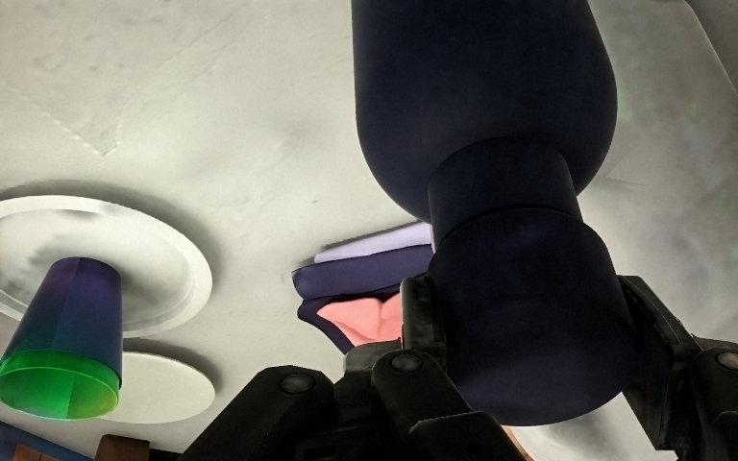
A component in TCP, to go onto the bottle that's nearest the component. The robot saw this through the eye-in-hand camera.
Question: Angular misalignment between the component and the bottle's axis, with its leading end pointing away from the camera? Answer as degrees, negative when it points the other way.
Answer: 10.2
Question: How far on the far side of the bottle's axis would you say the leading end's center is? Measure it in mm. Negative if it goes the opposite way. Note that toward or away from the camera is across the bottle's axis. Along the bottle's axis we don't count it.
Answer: -2.3
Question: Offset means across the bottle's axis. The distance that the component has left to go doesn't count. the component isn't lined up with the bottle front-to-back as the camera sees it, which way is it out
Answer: forward, toward the camera
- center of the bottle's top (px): (510, 252)
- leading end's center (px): (516, 275)
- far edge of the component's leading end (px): (527, 332)
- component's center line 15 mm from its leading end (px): (526, 324)
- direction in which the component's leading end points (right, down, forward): [0.00, -0.67, 0.74]
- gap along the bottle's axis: 8.4 mm
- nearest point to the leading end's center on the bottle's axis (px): (516, 280)
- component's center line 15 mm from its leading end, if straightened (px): (527, 331)
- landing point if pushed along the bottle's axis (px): (510, 246)
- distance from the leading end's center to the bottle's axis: 2.3 mm
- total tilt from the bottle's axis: 10.2°
